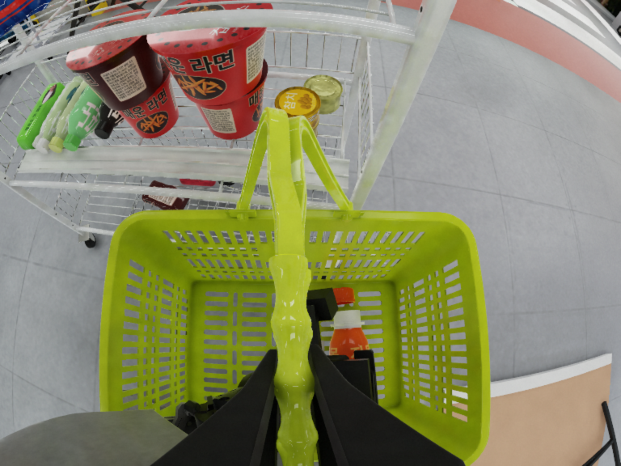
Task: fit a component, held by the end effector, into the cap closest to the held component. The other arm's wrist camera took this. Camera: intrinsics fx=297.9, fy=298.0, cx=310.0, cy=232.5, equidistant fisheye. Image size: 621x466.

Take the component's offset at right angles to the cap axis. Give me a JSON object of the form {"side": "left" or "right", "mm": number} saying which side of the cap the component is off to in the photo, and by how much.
{"side": "right", "mm": 7}
